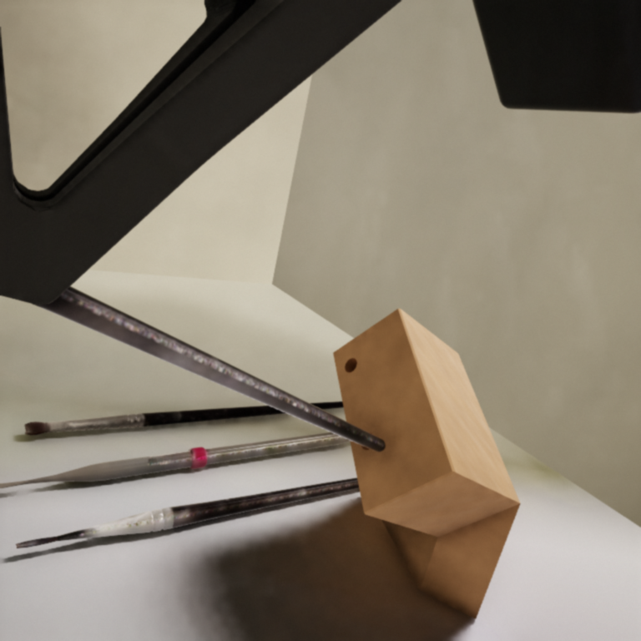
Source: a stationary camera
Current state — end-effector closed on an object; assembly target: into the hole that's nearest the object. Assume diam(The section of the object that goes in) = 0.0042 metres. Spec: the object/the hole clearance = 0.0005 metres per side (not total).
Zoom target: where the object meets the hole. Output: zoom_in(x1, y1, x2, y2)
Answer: zoom_in(310, 350, 440, 480)
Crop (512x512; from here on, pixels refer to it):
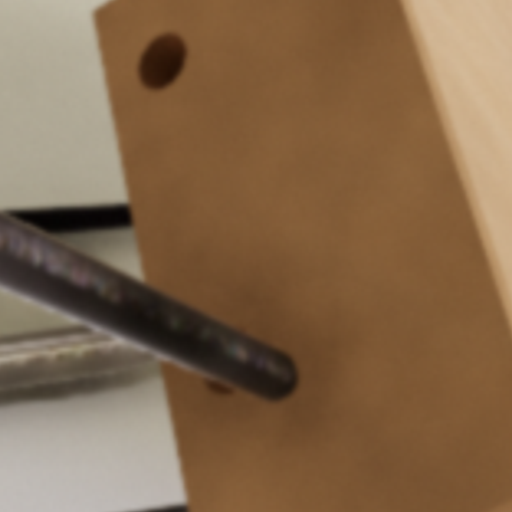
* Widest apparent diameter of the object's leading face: 51 px
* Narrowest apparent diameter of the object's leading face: 40 px
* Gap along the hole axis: 1.0 mm
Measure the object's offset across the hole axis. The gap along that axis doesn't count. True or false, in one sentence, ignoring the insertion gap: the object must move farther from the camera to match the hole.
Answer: True, it must move farther from the camera.
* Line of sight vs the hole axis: 42 deg
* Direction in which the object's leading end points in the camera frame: [0.66, 0.43, 0.62]
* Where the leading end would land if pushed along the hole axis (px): (295, 385)
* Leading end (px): (286, 382)
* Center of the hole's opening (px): (227, 360)
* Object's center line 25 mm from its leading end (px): (57, 276)
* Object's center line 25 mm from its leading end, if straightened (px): (52, 274)
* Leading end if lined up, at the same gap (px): (219, 356)
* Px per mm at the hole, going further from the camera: 10.2
